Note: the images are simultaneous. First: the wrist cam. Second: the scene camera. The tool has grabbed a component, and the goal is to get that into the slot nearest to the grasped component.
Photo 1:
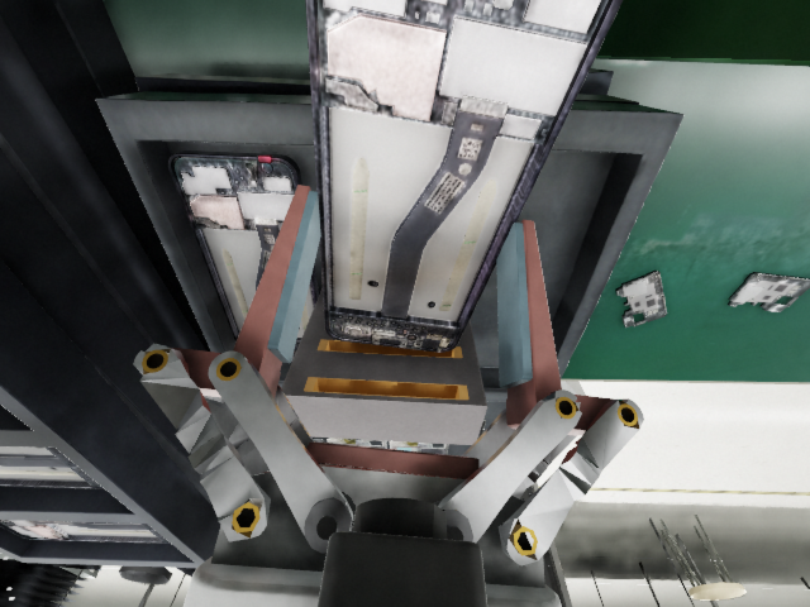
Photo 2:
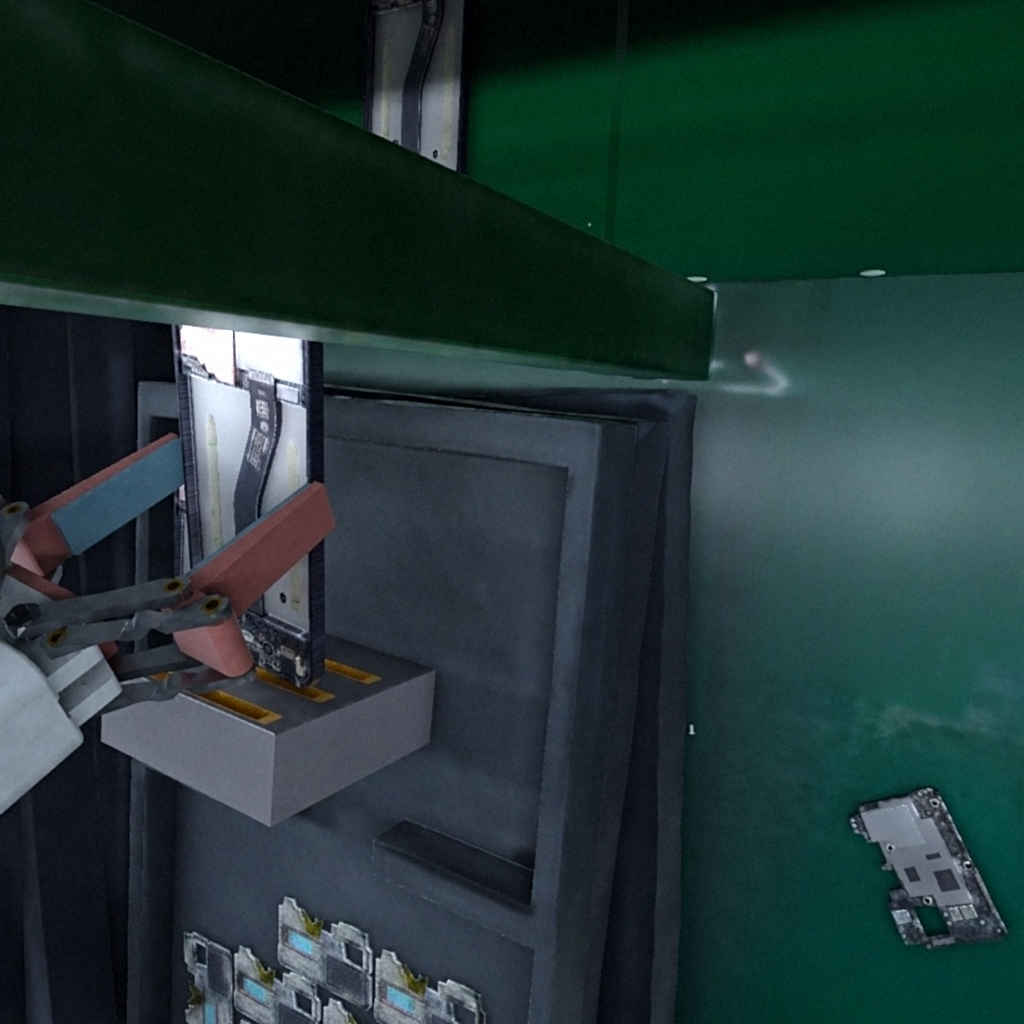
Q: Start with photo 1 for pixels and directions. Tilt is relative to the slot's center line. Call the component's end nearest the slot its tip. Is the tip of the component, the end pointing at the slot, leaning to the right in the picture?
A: No
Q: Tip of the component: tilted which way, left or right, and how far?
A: 6° to the left
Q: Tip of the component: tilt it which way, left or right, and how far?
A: 6° to the right
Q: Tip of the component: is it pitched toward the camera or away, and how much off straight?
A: Away, 12°
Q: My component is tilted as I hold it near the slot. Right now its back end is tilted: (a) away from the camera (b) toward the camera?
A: b
